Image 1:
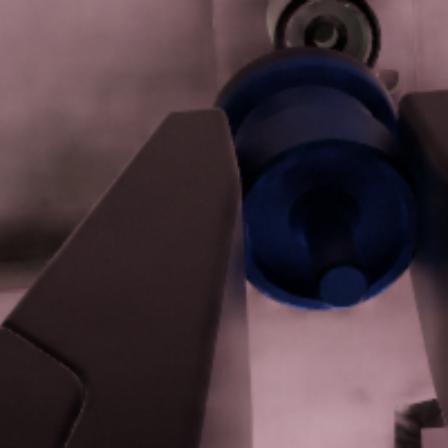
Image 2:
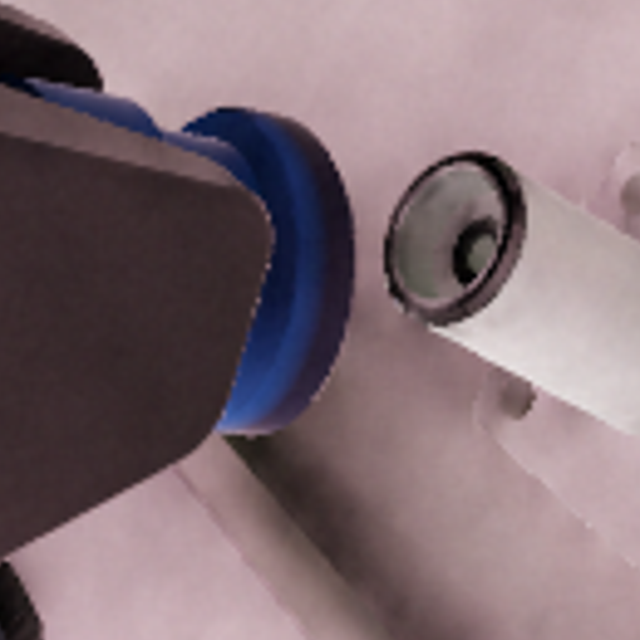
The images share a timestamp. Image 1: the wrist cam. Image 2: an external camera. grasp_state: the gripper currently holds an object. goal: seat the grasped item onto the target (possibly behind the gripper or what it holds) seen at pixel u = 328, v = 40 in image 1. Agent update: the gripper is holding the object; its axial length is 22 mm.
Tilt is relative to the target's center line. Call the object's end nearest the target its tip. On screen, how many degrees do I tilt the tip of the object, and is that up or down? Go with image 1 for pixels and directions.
15°, down

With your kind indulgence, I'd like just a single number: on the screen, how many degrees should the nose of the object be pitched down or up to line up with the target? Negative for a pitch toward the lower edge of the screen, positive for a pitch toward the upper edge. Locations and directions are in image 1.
-15°

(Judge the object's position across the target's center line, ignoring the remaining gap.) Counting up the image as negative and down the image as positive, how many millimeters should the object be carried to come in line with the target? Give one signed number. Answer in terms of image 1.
-6.1 mm

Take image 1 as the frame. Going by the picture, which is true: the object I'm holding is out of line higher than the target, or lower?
lower

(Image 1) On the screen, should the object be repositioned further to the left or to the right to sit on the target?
It should be repositioned further to the right.

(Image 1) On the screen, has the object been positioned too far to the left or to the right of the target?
It has been positioned too far to the left.

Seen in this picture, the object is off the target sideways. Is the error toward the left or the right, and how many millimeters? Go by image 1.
Toward the left, 2.4 mm

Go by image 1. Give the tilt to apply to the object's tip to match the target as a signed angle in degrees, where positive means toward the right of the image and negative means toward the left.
+3°

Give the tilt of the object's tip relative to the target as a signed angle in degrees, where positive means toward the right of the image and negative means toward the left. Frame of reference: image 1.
-3°
